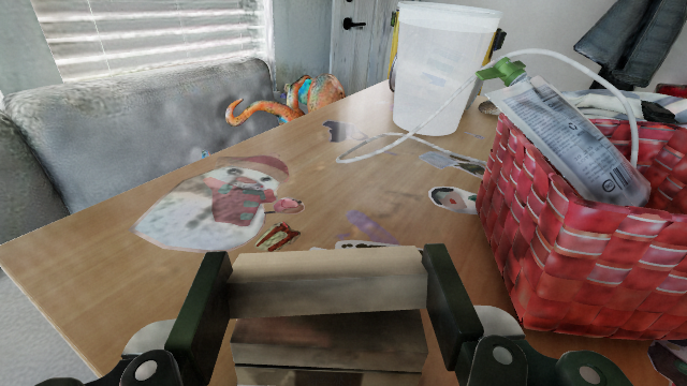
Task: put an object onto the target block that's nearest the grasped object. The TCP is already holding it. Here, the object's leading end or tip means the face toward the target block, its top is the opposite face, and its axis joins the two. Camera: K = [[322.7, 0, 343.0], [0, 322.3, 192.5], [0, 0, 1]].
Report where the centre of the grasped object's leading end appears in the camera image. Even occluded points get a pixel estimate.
(329,295)
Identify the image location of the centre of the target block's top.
(331,318)
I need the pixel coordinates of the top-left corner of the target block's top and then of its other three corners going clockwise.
(245,288), (418,298), (430,353), (228,343)
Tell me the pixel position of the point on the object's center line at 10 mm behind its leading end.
(328,273)
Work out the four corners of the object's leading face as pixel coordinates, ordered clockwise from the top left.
(243,284), (414,275), (431,309), (225,320)
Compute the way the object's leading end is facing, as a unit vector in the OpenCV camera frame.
[0.03, 0.97, 0.25]
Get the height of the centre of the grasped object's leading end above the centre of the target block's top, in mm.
8.8 mm
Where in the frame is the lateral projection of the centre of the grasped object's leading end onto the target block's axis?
(332,305)
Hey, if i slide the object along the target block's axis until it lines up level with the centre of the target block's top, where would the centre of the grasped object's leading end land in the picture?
(328,309)
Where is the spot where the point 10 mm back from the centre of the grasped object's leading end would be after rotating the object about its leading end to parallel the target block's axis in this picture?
(331,278)
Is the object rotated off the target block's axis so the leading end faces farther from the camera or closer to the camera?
closer
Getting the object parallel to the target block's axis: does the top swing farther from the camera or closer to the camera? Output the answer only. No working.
closer
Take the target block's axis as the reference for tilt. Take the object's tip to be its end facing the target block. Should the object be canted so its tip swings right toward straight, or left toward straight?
Left
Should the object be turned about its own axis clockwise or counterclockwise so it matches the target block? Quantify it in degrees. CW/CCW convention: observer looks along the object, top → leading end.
clockwise, 2.9°
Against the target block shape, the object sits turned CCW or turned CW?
CCW
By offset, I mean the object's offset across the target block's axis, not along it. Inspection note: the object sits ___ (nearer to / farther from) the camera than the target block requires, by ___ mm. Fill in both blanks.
Farther from, 4.3 mm
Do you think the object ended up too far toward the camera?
No
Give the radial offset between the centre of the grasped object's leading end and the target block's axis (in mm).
4.5 mm
